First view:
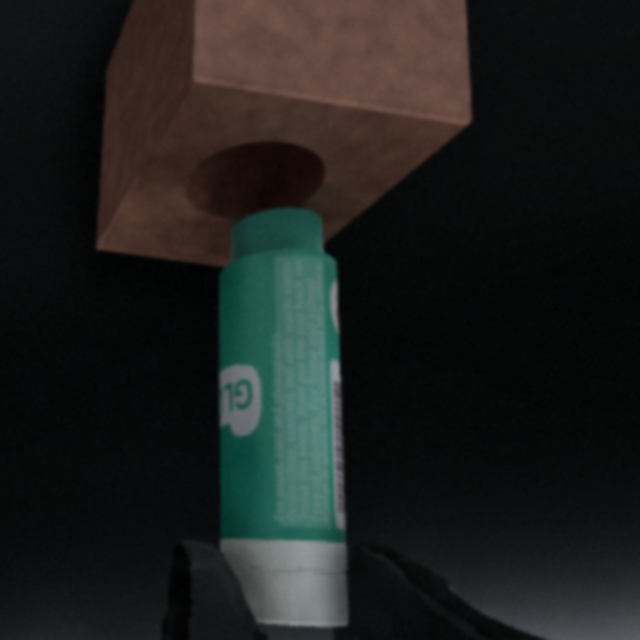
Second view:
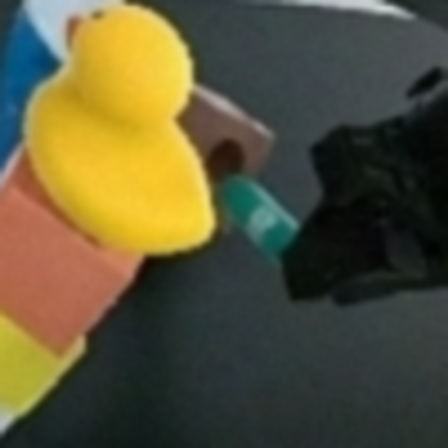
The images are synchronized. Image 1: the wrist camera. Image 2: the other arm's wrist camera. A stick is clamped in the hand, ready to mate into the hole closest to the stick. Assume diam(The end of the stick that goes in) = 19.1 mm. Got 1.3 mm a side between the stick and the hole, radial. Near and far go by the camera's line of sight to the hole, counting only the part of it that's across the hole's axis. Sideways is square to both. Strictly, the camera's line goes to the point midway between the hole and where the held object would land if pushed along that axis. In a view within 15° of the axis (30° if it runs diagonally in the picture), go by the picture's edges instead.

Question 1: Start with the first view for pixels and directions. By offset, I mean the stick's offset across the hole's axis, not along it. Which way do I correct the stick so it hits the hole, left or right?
left

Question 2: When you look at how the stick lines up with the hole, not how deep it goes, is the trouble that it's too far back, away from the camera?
Yes

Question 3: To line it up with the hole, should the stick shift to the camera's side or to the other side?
the camera's side

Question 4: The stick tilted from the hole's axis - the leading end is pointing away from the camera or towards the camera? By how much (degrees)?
4 degrees towards

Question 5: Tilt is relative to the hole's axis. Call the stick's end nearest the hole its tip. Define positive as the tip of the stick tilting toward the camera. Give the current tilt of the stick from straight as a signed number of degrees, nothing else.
4

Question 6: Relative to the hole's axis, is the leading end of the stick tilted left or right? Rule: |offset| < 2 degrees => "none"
none

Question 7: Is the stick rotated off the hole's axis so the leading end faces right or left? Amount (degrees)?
1 degree left
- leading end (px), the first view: (275, 228)
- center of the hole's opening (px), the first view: (252, 183)
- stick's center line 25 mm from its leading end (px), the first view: (277, 364)
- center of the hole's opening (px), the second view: (225, 161)
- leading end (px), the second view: (231, 189)
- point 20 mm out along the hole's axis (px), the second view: (251, 183)
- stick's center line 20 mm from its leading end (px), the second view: (256, 214)
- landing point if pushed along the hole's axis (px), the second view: (230, 188)
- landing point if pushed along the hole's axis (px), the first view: (275, 222)
